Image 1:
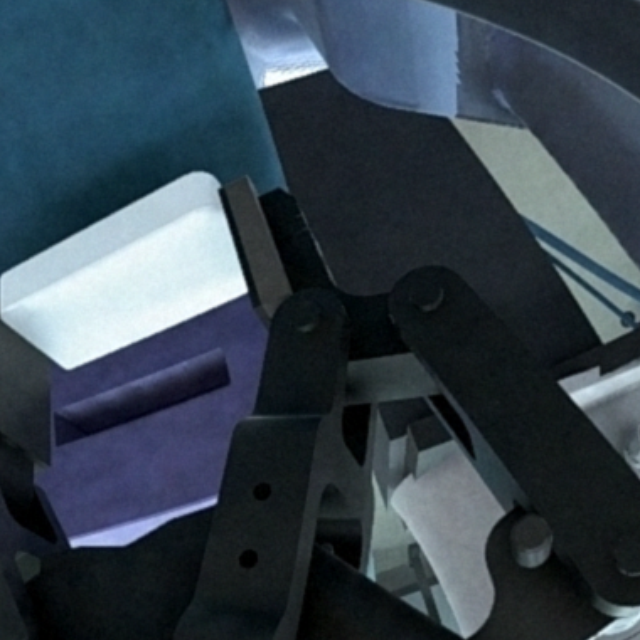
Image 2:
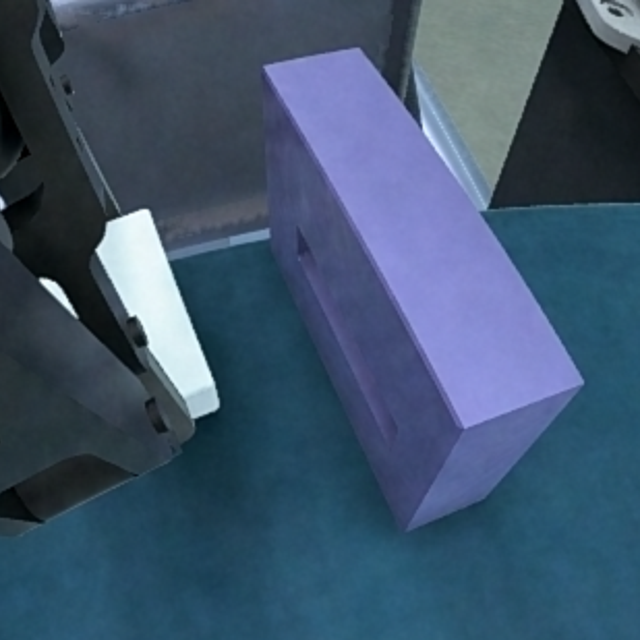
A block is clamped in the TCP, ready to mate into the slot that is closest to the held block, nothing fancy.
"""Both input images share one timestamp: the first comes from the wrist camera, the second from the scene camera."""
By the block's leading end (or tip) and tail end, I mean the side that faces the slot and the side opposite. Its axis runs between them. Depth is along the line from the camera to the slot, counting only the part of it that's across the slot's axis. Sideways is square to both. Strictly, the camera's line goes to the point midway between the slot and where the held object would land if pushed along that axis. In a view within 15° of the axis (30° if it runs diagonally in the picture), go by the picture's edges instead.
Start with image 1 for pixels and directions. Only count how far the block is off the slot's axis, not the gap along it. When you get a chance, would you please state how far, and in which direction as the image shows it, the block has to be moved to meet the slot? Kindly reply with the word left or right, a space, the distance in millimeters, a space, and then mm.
left 21.4 mm
